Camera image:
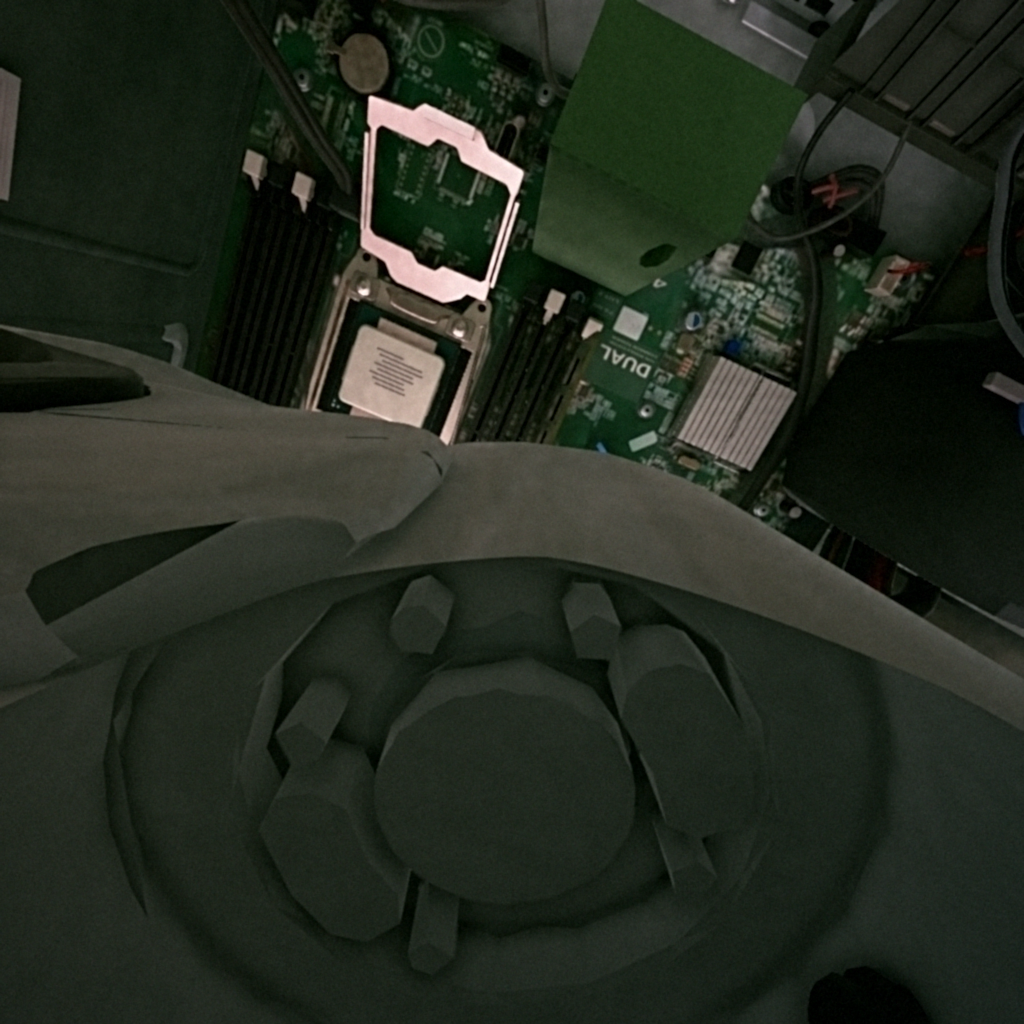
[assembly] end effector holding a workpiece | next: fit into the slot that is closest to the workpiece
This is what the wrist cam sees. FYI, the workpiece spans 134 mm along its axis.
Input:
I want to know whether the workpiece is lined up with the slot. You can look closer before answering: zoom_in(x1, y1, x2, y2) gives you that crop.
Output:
zoom_in(400, 140, 760, 500)
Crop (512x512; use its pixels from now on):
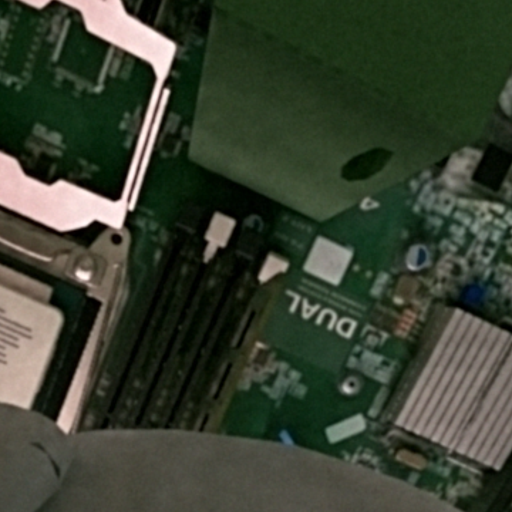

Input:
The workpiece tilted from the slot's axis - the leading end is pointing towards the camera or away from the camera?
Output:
away

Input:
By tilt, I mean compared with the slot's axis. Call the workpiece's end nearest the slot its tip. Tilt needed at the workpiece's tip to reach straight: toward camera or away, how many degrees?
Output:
Toward, 6°
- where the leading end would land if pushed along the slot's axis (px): (327, 155)
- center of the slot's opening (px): (363, 166)

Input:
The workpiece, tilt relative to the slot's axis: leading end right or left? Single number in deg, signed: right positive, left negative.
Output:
0
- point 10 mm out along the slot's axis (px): (342, 211)
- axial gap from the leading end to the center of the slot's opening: 2.8 cm
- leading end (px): (271, 278)
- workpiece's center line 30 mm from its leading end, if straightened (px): (218, 397)
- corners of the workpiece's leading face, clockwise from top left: (259, 284), (282, 269), (286, 271), (263, 286)
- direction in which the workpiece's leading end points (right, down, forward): [0.40, -0.90, -0.18]

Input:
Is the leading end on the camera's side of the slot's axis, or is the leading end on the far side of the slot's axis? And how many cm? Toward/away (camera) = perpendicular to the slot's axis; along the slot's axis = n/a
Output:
far side, 0.4 cm

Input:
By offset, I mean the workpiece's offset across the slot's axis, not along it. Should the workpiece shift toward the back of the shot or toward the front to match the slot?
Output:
Toward the front
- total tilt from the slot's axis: 6°
